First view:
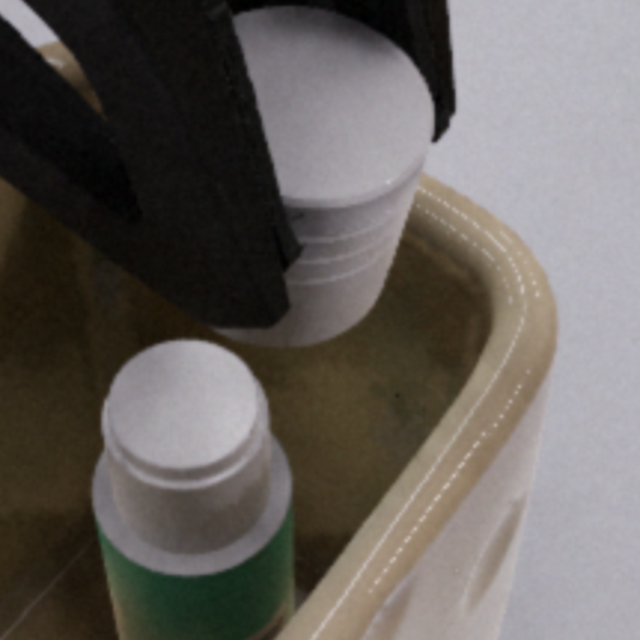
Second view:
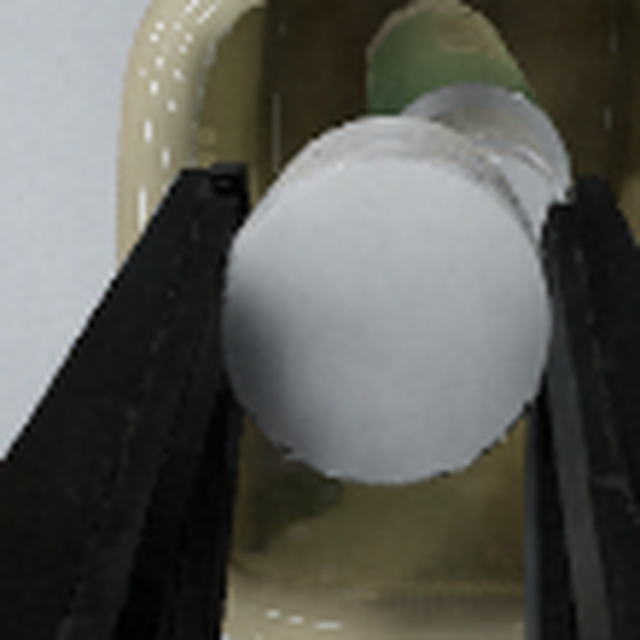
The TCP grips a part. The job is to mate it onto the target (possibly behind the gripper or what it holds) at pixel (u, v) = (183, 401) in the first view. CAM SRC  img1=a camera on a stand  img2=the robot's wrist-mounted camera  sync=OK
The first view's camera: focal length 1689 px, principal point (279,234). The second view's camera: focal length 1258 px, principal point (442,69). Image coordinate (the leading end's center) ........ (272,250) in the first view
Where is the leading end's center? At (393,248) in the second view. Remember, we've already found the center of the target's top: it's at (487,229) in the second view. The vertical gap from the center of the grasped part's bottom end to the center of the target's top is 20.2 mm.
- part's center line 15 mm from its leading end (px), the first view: (291,164)
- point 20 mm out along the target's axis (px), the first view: (173,300)
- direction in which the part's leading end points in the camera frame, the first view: [-0.13, 0.59, 0.80]
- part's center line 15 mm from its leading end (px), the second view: (389,287)
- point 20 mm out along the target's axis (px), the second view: (508,298)
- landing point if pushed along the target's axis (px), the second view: (387,185)
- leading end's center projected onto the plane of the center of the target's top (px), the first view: (274,354)
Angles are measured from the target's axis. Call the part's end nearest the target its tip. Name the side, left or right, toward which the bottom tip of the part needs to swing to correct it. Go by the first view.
right
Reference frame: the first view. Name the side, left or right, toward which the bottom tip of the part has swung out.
left
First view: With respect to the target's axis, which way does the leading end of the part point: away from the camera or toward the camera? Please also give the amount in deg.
2° away
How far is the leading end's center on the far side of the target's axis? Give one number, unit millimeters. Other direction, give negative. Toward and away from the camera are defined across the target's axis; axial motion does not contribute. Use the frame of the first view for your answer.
6
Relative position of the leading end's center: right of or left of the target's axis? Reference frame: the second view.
left
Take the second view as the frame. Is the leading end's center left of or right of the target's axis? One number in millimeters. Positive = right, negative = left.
-10
